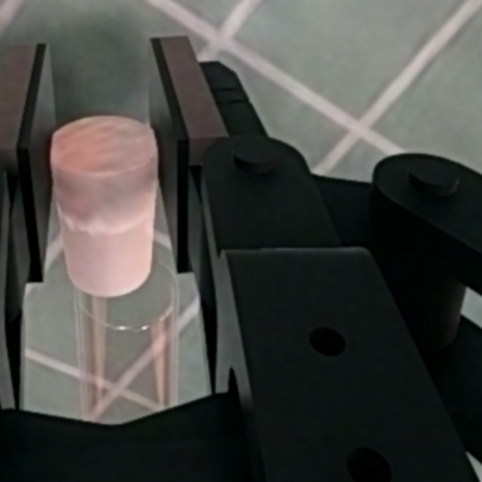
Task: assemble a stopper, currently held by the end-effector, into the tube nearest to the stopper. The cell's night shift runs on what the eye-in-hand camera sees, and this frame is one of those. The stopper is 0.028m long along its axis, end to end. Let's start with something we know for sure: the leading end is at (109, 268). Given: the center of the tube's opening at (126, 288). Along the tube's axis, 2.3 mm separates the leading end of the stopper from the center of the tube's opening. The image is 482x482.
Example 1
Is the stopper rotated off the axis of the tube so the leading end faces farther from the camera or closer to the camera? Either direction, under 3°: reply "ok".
ok
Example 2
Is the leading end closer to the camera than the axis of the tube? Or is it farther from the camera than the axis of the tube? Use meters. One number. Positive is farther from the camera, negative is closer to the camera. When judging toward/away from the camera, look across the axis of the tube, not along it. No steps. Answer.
0.003
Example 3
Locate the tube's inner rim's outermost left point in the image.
(78, 290)
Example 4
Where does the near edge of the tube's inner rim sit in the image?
(128, 325)
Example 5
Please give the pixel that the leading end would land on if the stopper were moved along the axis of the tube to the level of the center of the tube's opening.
(109, 277)
